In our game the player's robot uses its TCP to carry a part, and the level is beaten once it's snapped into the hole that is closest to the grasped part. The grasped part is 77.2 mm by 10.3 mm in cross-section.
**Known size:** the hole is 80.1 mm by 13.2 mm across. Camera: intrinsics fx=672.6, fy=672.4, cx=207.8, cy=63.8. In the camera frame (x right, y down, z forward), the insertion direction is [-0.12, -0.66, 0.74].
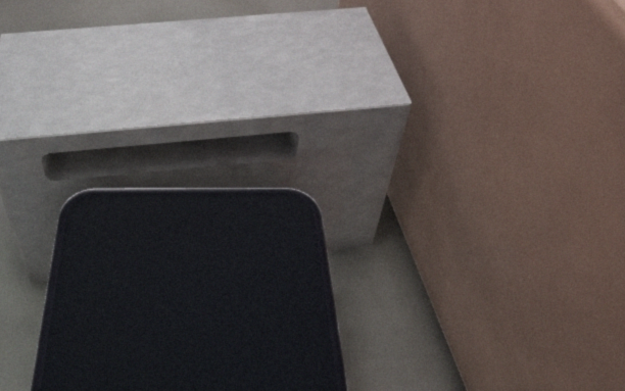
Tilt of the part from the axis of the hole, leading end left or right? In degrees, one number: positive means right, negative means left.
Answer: 6
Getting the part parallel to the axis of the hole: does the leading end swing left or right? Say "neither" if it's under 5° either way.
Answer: left
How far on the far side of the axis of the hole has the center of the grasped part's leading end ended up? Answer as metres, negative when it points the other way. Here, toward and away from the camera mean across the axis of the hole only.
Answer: 0.0042
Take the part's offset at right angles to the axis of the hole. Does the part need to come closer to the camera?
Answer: Yes.
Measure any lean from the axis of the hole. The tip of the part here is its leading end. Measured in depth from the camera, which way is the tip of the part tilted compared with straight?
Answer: Toward the camera
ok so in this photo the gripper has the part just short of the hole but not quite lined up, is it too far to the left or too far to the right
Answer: too far to the right
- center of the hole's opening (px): (172, 156)
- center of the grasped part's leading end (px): (191, 194)
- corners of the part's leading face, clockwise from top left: (77, 185), (303, 185), (300, 202), (81, 203)
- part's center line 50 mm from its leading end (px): (189, 363)
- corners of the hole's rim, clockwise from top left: (39, 154), (299, 130), (296, 158), (46, 181)
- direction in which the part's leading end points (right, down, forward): [-0.01, -0.72, 0.69]
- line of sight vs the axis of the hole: 49°
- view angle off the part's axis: 57°
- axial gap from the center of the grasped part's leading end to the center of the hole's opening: 0.0123 m
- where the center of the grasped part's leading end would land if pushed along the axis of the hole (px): (187, 163)
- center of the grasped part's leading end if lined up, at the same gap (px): (175, 187)
